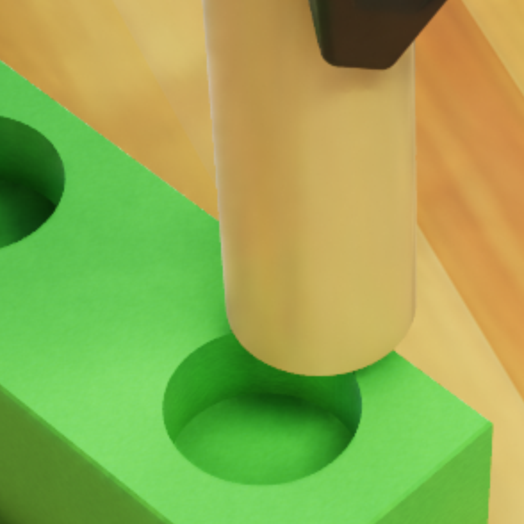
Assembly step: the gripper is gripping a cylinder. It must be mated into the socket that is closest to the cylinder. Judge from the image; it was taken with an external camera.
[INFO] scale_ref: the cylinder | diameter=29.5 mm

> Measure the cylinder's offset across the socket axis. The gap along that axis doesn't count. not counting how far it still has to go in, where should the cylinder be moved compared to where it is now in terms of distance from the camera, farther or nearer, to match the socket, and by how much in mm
nearer, 18.2 mm

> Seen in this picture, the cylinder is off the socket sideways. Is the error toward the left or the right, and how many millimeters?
Toward the right, 9.4 mm
